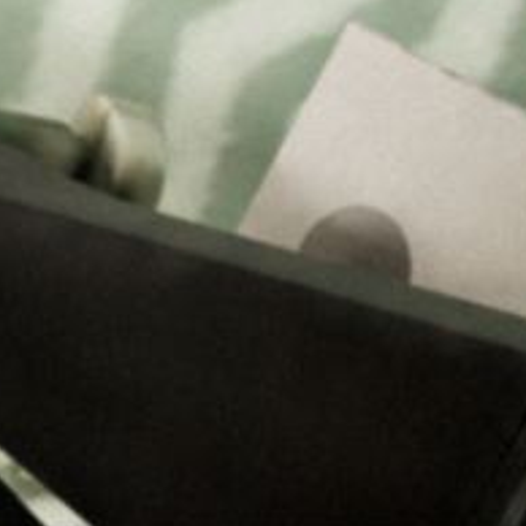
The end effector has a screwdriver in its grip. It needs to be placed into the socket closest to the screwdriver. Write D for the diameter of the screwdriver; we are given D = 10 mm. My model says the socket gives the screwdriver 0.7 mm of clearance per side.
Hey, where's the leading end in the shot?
[139, 181]
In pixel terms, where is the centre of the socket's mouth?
[349, 276]
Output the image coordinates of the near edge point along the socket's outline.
[407, 296]
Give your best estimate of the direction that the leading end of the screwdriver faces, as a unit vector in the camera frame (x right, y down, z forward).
[0.84, 0.18, 0.51]
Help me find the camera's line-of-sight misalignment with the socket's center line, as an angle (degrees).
36 degrees
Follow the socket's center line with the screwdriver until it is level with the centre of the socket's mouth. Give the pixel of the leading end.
[347, 254]
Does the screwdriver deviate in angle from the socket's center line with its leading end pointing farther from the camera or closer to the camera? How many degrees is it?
closer, 19 degrees
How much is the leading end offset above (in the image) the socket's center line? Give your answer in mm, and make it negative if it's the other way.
1.6
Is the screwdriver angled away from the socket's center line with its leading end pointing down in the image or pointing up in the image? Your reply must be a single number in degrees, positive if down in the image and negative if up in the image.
-7
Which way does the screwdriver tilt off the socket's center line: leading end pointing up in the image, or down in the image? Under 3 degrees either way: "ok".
up
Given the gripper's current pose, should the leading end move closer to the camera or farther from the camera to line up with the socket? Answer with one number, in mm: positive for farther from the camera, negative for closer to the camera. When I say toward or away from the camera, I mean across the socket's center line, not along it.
-0.8
